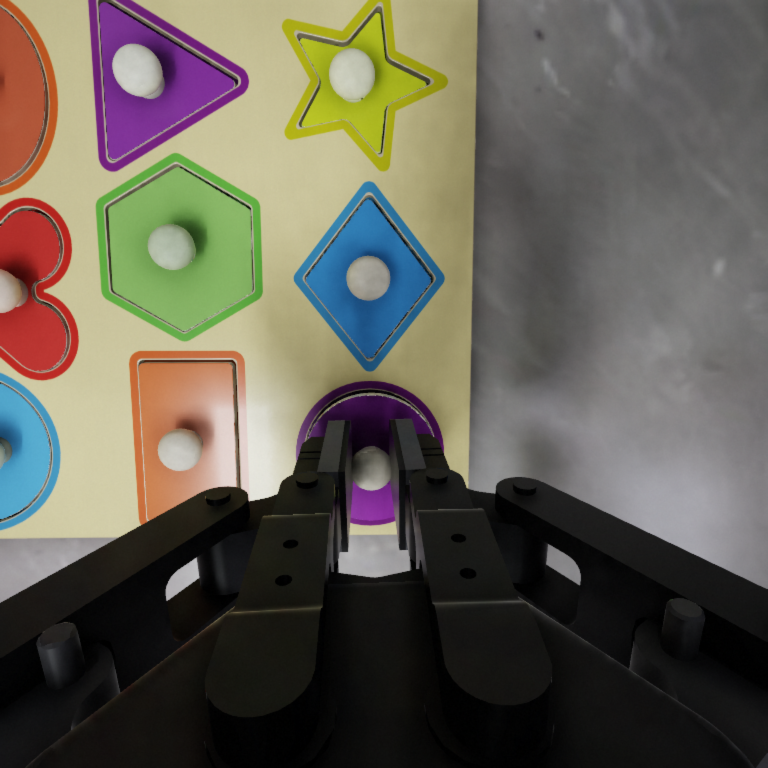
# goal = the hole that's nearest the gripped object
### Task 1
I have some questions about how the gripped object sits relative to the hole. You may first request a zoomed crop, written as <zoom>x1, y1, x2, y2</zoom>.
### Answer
<zoom>260, 380, 470, 590</zoom>
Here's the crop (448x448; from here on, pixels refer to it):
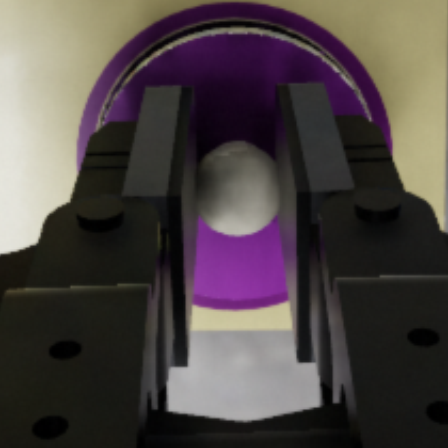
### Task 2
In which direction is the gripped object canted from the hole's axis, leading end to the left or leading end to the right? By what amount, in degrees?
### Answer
0°
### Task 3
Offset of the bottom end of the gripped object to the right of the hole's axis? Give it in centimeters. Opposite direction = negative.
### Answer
0.03
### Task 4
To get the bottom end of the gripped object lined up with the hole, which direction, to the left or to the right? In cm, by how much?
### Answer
0.03 cm left
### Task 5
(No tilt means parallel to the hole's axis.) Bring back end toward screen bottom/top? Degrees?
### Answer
Toward screen top, 5°
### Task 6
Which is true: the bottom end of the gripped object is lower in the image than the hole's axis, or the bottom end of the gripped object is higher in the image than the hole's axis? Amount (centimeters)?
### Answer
0.04 cm higher
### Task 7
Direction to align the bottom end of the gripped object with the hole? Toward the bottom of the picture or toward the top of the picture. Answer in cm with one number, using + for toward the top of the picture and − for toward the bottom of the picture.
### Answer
-0.04
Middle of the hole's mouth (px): (235, 158)
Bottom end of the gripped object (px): (237, 162)
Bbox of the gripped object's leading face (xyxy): [97, 27, 375, 290]
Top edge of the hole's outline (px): (234, 19)
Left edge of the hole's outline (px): (94, 159)
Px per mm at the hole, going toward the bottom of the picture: 6.3
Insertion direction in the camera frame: [-0.02, -0.12, 0.99]
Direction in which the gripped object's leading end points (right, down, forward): [-0.02, -0.22, 0.98]
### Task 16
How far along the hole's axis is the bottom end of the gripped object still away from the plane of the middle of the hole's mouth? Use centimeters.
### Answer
Can't tell exactly from nearly end-on: probably 0.00 to 1.00 cm. A look from the side would settle it.
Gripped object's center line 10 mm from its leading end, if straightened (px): (237, 180)
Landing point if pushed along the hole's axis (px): (237, 156)
